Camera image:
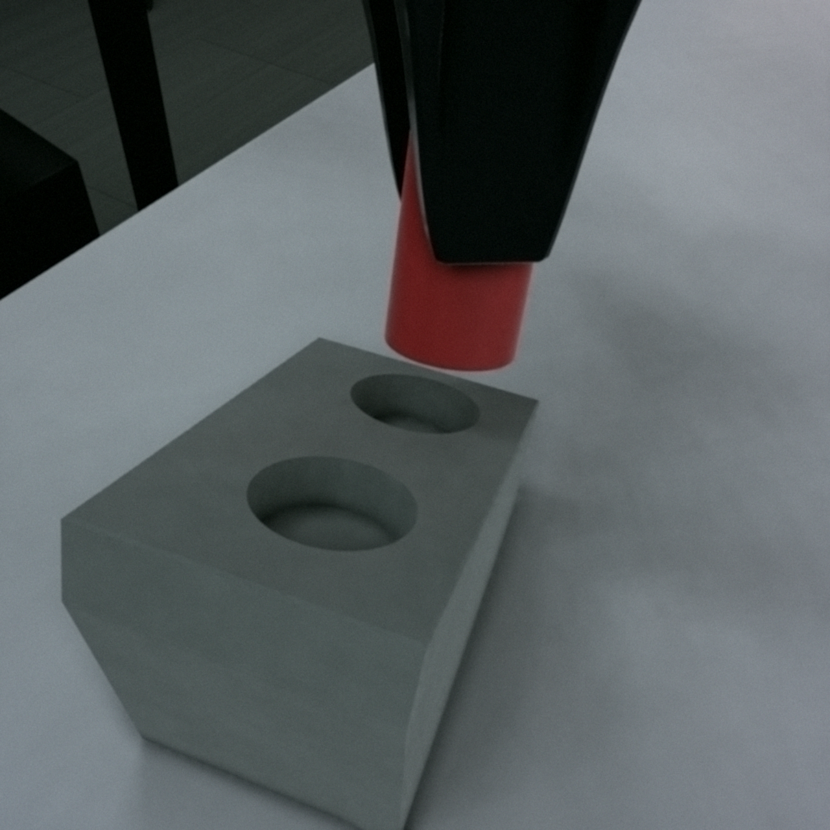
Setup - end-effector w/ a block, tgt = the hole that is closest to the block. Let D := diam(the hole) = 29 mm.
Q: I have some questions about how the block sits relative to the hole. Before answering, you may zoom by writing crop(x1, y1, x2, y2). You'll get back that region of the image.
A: crop(310, 190, 610, 490)
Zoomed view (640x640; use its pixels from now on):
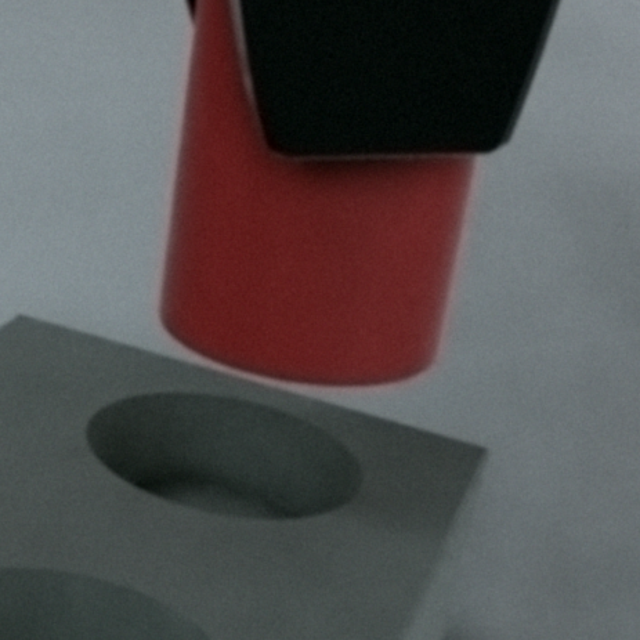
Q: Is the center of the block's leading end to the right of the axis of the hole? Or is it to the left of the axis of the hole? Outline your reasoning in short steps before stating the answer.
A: Leading end at [297, 334], hole at [225, 451]
Gap along the axis ≈ 14.7 mm
Pushed straight in, it lands at [270, 467]
Its miss has a component of 46.6 px to the right
Scale that way ≈ 9.76 px/mm
Offset = 46.6 / 9.76 = 4.8 mm
Final answer: right
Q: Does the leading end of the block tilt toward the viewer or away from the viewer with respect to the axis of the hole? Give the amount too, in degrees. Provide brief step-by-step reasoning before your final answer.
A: If it were straight, the block would be seen about 70° from end-on
It's seen about 70° from end-on
Its back end leans 70 - 70 = 0°
Final answer: 0 degrees
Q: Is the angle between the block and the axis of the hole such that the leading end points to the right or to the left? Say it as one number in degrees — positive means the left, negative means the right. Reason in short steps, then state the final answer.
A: Leading end at [297, 334]
10 mm back along its center line: [313, 237]
If it were straight, that would be at [318, 238]
The difference has a component of 4.7 px to the left
At about 10.42 px/mm, that's 4.7 / 10.42 = 0.5 mm
Its back end leans asin(0.5 / 10) = 3° that way, so its leading end points to the right
Final answer: -3
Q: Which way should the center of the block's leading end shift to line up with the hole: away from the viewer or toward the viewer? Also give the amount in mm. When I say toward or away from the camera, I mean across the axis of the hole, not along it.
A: away, 1.6 mm
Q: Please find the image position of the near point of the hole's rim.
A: [211, 512]
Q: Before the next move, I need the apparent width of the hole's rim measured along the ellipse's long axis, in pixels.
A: 282 px
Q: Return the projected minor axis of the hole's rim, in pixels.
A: 117 px
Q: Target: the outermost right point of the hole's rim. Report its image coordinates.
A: [363, 479]
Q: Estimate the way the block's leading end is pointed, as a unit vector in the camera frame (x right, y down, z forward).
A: [-0.13, 0.90, 0.42]
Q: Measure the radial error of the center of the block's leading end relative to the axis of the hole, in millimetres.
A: 5.0 mm
